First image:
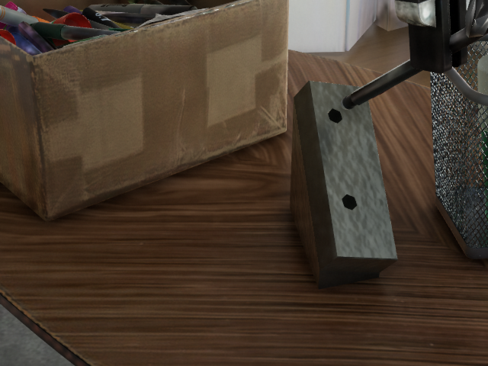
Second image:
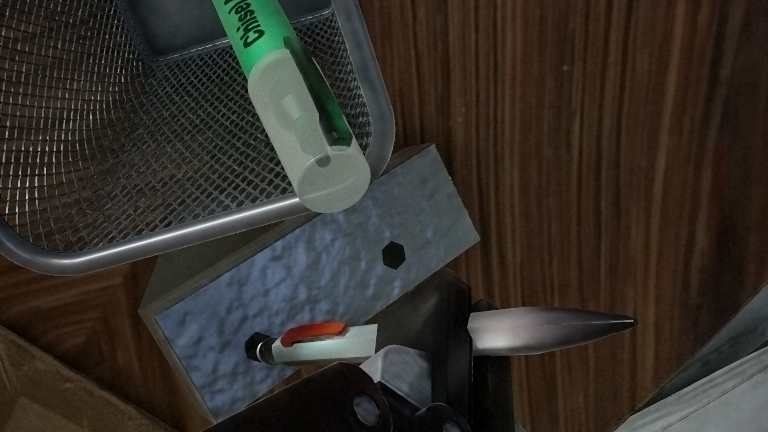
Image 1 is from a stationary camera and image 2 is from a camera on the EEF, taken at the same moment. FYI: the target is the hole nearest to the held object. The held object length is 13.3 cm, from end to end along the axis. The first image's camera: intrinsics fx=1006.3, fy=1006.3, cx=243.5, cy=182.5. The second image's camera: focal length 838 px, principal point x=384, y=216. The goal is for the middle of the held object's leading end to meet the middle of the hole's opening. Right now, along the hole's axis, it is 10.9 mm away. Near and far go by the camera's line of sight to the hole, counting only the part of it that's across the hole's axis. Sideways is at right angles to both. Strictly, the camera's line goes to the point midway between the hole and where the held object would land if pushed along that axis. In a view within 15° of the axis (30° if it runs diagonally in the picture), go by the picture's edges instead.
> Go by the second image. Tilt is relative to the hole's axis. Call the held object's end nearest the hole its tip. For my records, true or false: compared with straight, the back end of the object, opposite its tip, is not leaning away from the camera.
False

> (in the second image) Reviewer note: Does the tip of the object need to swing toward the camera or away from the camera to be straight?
The tip needs to swing 2.6° away from the camera.

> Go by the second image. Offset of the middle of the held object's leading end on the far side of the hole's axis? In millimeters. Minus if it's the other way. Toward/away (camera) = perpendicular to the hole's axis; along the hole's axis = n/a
-2

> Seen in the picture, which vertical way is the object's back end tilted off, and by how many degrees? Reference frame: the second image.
Up, 10.2°

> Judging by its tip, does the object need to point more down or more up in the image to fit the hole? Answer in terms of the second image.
up

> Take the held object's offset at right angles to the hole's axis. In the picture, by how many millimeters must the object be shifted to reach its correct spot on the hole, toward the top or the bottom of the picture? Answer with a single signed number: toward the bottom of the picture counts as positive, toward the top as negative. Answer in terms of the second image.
-1 mm
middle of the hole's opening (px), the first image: x=335, y=115
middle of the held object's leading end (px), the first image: x=344, y=104
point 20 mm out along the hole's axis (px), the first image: x=351, y=99
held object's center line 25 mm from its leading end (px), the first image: x=370, y=90
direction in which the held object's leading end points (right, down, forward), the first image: [-0.47, 0.25, 0.85]
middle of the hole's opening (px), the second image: x=258, y=347
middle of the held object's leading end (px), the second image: x=266, y=352
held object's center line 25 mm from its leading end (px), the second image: x=307, y=348
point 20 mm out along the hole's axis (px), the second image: x=282, y=355
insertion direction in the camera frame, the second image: [-0.47, 0.02, 0.88]
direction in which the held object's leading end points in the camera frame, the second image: [-0.56, 0.17, 0.81]
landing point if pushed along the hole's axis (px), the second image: x=253, y=347
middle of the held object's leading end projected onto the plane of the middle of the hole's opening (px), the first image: x=335, y=113
